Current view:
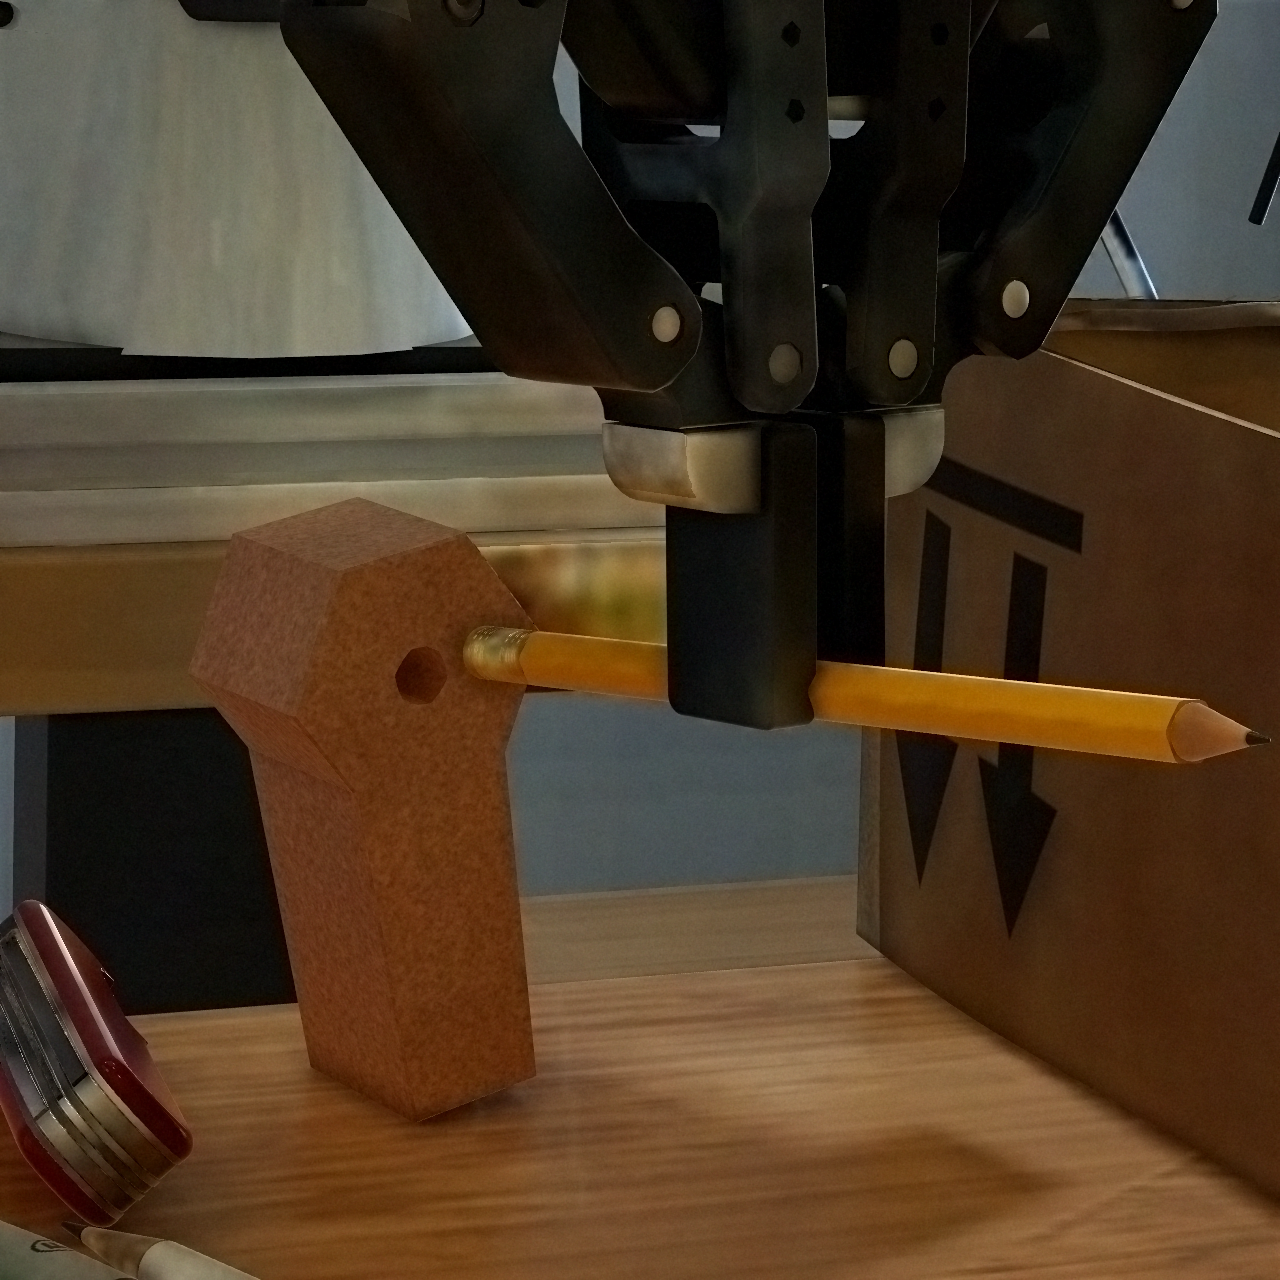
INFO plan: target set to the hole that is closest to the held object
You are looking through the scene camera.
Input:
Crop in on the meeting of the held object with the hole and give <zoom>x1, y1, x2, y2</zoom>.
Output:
<zoom>360, 480, 650, 770</zoom>
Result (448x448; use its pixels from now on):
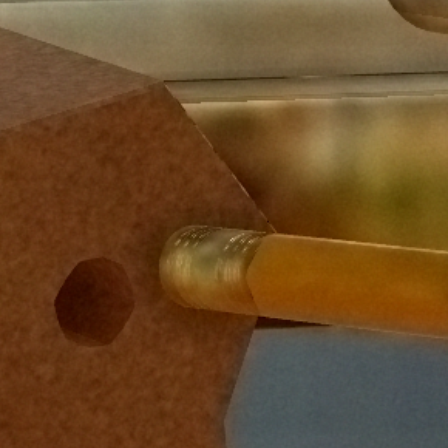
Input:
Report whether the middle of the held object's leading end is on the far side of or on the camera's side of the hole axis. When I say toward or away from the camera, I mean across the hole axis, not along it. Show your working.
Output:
Leading end at x=192, y=264, hole at x=94, y=302
Gap along the axis ≈ 16.1 mm
Pushed straight in, it lands at x=95, y=228
Its miss has a component of 25.7 px towards the camera
Scale that way ≈ 9.16 px/mm
Offset = 25.7 / 9.16 = 2.8 mm
Final answer: camera's side
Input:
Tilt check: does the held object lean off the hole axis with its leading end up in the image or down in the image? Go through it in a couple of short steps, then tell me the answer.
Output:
Leading end at x=192, y=264
30 mm back along its center line: x=399, y=288
If it were straight, that would be at x=385, y=335
The difference has a component of 48.9 px up in the image
At about 11.84 px/mm, that's 48.9 / 11.84 = 4.1 mm
Its tail end leans asin(4.1 / 30) = 8° that way, so its leading end points down in the image
Final answer: down
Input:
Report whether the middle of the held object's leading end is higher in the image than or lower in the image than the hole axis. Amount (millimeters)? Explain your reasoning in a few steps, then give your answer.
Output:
Leading end at x=192, y=264, hole at x=94, y=302
Gap along the axis ≈ 16.1 mm
Pushed straight in, it lands at x=95, y=228
Its miss has a component of 69.5 px up in the image
Scale that way ≈ 11.11 px/mm
Offset = 69.5 / 11.11 = 6.3 mm
Final answer: higher, 6.3 mm
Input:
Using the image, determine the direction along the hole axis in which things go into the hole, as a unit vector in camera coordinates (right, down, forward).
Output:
[-0.57, -0.20, 0.80]
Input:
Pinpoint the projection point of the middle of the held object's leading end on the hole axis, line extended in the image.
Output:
x=192, y=339
